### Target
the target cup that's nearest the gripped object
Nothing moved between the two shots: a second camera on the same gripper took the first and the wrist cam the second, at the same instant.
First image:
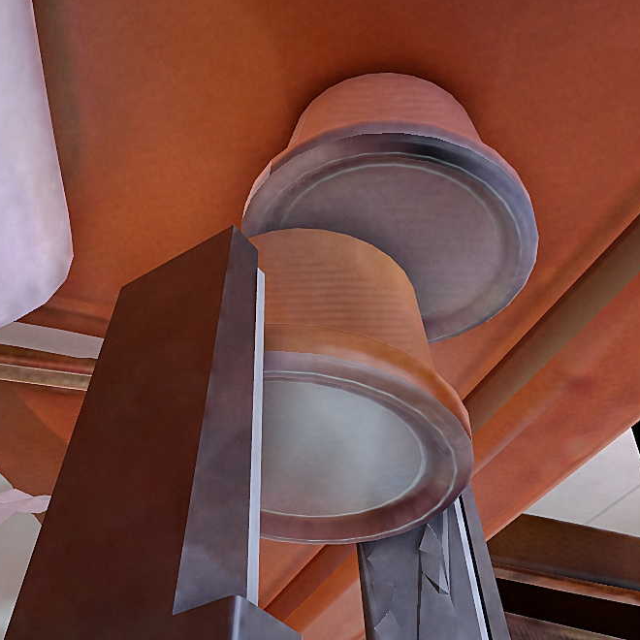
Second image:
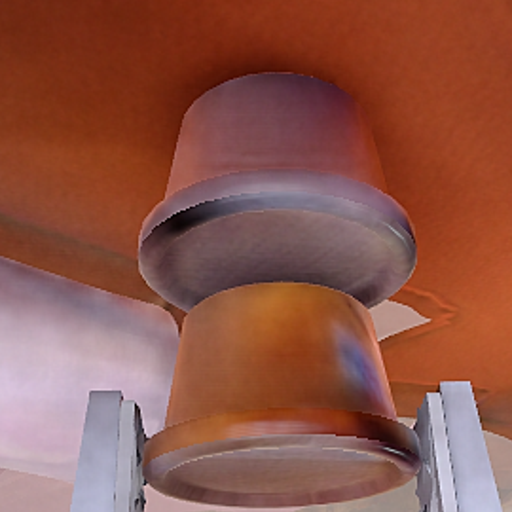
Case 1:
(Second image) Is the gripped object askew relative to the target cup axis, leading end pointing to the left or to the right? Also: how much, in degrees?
left, 1°
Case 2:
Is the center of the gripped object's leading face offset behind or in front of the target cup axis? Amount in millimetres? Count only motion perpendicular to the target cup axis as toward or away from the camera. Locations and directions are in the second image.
behind, 12.6 mm
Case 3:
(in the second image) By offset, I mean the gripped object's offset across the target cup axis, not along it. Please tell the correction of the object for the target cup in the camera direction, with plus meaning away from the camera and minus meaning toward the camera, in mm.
-12.6 mm
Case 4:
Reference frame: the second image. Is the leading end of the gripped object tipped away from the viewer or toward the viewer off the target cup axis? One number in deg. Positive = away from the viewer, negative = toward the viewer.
-1
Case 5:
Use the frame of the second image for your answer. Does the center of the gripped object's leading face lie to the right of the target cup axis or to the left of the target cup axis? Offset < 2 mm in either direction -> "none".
none
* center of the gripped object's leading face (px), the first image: (309, 299)
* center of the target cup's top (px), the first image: (385, 258)
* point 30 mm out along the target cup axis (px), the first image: (390, 455)
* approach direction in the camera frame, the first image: [0.09, -0.62, 0.78]
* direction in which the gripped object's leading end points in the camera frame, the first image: [0.10, -0.63, 0.77]
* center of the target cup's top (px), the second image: (278, 273)
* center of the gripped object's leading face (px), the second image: (277, 320)
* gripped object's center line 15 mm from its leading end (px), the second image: (280, 410)
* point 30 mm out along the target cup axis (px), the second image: (281, 472)
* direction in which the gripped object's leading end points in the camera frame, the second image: [-0.03, -0.91, 0.42]
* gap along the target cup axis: 1.9 mm
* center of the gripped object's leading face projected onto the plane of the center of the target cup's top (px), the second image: (277, 309)
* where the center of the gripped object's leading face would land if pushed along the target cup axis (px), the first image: (310, 289)
